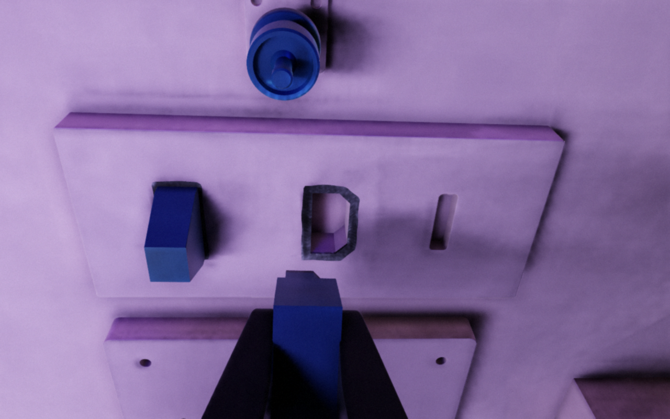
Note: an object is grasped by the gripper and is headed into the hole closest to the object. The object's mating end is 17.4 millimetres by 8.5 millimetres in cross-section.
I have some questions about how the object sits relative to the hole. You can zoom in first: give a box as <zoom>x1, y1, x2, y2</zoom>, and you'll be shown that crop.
<zoom>110, 9, 520, 419</zoom>
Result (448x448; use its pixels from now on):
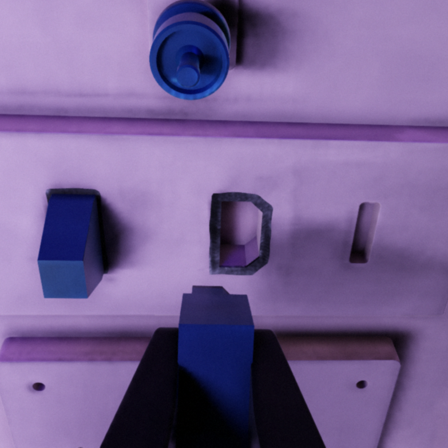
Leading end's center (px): (212,328)
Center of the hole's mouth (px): (240,235)
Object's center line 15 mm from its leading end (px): (213,359)
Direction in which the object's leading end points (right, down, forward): [-0.07, -0.17, 0.98]
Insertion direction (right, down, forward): [-0.05, -0.54, 0.84]
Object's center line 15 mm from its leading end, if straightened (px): (212,388)
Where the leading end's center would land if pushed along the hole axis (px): (212,255)

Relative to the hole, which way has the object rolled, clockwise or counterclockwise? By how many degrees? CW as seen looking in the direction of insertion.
Clockwise, 1°

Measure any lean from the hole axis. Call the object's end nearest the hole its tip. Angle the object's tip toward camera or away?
toward

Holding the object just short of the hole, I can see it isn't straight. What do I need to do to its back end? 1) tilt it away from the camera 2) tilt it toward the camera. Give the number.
1

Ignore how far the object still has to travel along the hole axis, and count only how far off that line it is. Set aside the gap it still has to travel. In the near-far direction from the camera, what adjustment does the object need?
Move it nearer the camera.

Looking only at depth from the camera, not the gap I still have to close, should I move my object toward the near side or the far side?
Toward the near side.

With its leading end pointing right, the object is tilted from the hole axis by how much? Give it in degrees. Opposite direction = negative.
-1

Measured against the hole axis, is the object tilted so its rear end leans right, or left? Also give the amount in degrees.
Right, 1°
